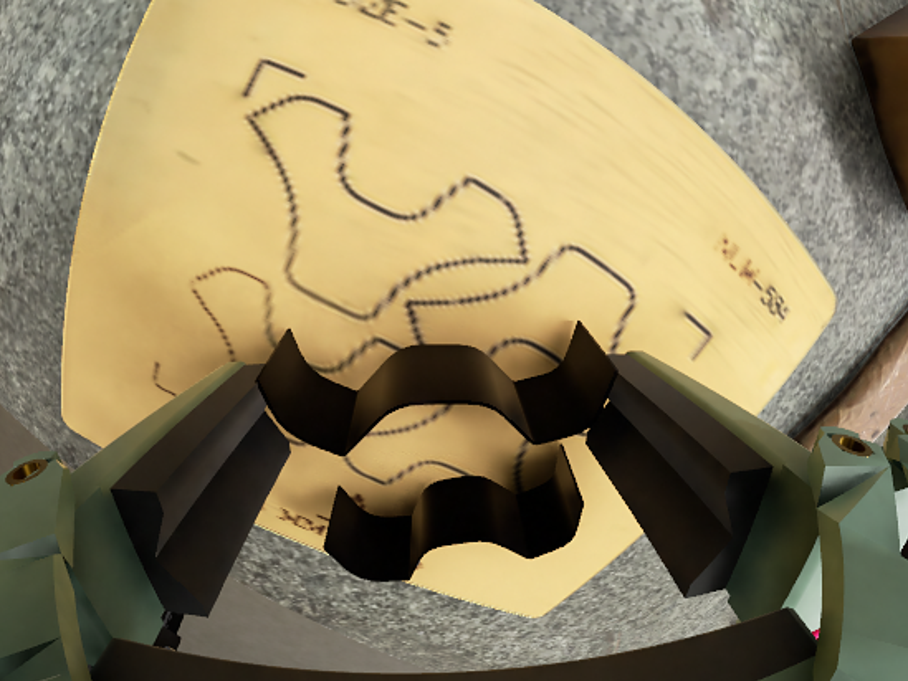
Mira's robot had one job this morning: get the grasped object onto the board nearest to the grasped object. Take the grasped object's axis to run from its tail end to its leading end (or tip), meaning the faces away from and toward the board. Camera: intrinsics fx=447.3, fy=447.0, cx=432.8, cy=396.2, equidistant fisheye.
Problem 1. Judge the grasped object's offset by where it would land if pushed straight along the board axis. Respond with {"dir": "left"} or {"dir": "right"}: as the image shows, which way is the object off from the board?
{"dir": "right"}

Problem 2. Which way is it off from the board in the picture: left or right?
Right

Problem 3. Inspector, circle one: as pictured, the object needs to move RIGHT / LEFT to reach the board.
Left

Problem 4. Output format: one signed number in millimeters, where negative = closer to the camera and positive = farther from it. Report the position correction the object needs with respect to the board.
1

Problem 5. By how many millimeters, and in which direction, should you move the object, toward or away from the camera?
1 mm away from the camera

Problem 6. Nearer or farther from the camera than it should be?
nearer

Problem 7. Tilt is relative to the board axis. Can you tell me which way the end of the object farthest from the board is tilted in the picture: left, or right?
Right

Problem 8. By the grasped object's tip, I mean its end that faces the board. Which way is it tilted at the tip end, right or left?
left
